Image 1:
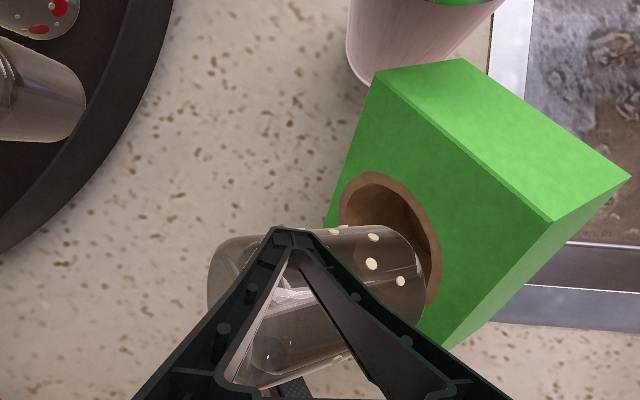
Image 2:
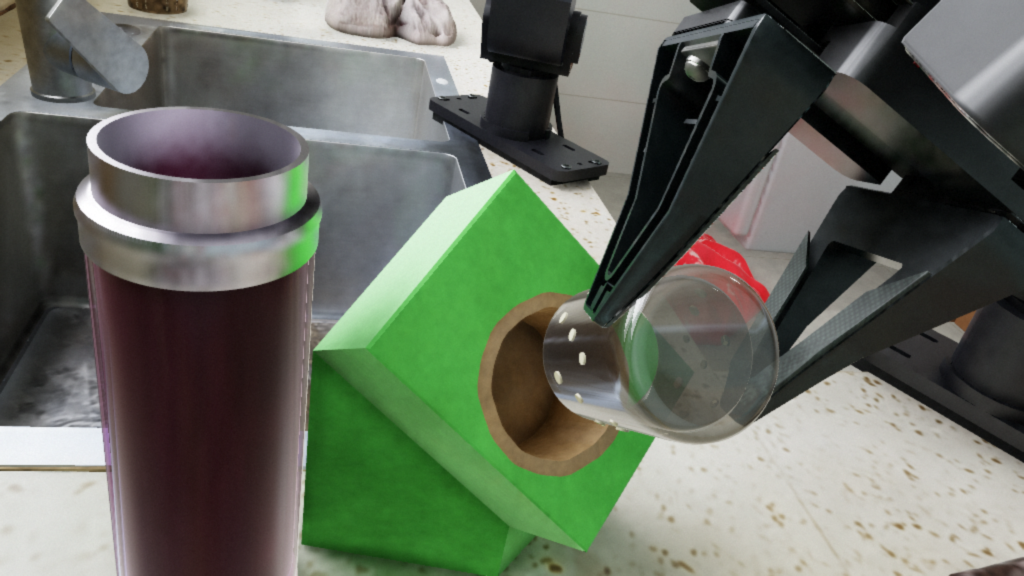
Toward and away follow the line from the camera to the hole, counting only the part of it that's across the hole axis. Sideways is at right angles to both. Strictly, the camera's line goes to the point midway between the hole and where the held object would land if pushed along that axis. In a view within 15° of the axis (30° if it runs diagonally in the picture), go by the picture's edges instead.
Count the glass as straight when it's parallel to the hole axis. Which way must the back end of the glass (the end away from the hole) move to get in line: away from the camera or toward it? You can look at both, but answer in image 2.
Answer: Away from the camera
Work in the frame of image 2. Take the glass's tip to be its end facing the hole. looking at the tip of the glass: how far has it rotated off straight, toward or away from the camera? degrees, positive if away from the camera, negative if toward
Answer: +13°
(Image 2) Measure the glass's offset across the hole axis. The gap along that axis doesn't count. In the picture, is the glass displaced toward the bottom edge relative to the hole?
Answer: No
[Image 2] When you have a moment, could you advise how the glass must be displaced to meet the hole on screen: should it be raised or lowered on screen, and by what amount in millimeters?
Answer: Lowered, 9.7 mm
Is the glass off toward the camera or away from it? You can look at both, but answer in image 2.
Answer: away
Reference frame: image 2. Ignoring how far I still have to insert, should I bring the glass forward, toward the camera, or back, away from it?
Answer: I should bring it forward.
